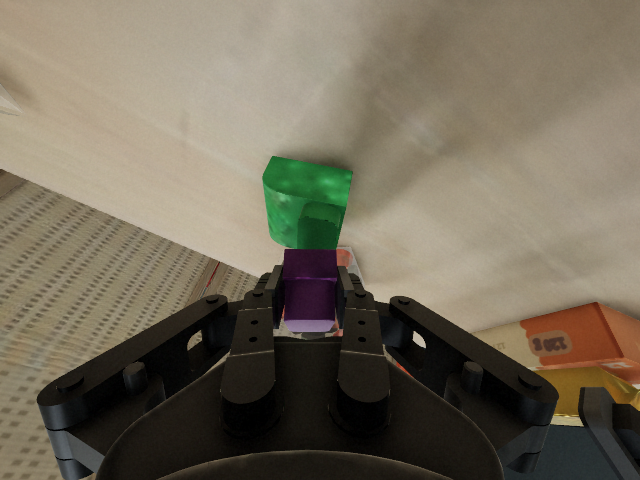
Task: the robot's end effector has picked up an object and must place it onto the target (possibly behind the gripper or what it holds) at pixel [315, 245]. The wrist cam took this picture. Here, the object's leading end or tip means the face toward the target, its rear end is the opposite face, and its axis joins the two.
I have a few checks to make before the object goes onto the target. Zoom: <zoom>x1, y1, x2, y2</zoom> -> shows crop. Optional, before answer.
<zoom>220, 210, 410, 400</zoom>
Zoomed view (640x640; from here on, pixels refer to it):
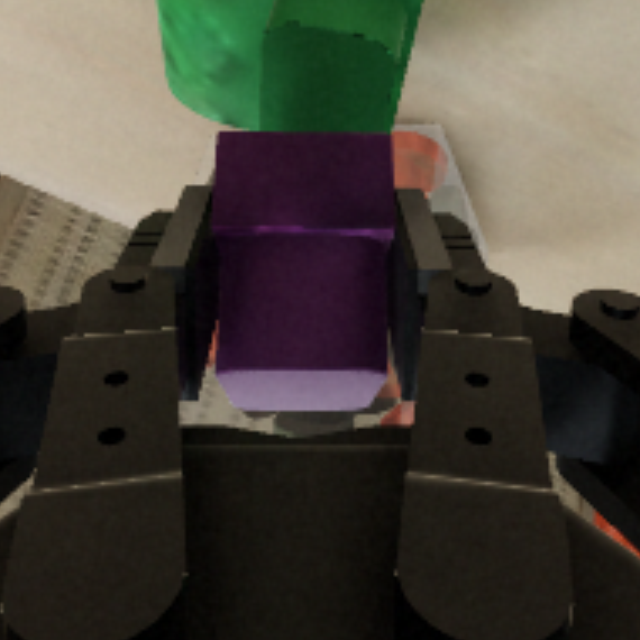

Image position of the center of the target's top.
[320, 118]

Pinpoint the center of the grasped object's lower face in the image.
[304, 193]

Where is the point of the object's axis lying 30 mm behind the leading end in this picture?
[302, 343]

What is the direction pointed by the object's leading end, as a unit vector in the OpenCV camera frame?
[-0.01, -0.90, 0.44]

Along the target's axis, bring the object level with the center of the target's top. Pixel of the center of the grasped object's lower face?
[321, 126]

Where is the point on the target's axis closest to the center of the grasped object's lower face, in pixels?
[303, 186]

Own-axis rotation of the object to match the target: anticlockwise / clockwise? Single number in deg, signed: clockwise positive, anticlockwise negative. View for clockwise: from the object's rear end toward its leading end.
+1

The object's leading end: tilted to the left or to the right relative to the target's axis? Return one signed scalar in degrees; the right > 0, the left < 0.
-13

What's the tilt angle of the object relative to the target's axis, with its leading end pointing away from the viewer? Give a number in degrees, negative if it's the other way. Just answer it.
-10

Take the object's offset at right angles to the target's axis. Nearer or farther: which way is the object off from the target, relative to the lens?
Farther

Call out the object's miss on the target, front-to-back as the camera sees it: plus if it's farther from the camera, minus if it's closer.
+3 mm
